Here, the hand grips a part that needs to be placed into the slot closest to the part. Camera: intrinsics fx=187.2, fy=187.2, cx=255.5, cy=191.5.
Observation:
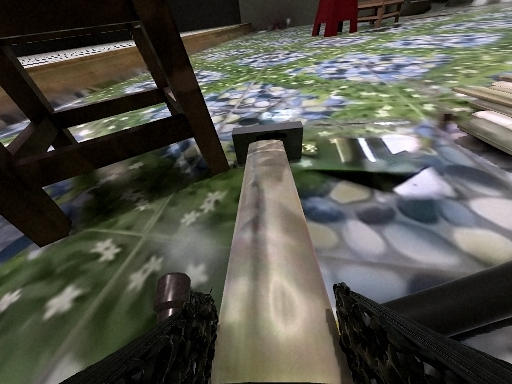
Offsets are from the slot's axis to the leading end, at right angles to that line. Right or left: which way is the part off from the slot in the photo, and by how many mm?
Left, 9.0 mm
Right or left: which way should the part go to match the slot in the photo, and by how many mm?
Right, 9.0 mm
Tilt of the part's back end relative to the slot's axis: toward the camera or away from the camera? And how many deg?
Toward, 11°
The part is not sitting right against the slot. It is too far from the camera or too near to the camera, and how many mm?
Too near to the camera, by 6.2 mm.
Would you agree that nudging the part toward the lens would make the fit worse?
Yes
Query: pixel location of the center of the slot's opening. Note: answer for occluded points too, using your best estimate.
(271,136)
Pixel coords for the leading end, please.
(265,143)
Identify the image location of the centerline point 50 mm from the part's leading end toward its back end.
(266,156)
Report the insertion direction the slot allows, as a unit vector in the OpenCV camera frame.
[0.00, -0.68, 0.73]
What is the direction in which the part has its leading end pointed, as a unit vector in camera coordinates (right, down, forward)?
[0.03, -0.53, 0.85]
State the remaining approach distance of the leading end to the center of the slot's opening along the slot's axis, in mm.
Unclear from this far: roughly 24 to 55 mm. A closer look would help.
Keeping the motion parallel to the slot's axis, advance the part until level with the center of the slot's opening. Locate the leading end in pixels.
(264,132)
